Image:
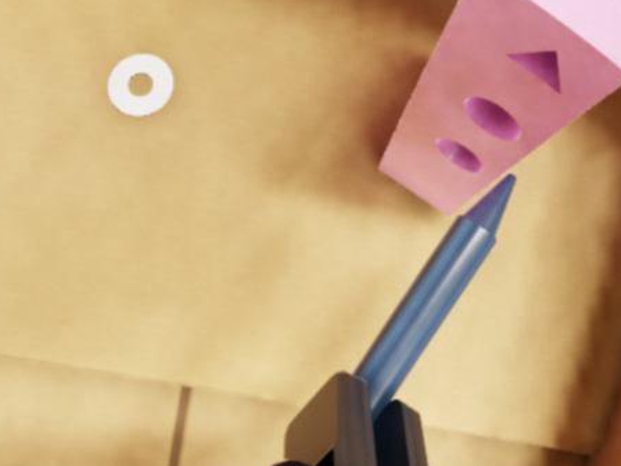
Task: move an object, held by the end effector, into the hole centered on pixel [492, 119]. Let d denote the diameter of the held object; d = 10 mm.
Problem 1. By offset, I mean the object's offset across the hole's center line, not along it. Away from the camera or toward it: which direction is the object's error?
Away from the camera.

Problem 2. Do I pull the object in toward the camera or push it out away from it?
Pull it in toward the camera, 12.0 mm.

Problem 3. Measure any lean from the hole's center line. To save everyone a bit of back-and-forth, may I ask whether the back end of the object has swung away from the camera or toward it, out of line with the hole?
Away
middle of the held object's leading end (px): [513, 175]
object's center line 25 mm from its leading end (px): [449, 270]
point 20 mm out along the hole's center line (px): [437, 196]
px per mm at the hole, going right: 5.2
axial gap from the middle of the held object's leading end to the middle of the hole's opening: 2.4 mm
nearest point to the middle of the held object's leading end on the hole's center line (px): [485, 127]
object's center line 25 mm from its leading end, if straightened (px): [450, 268]
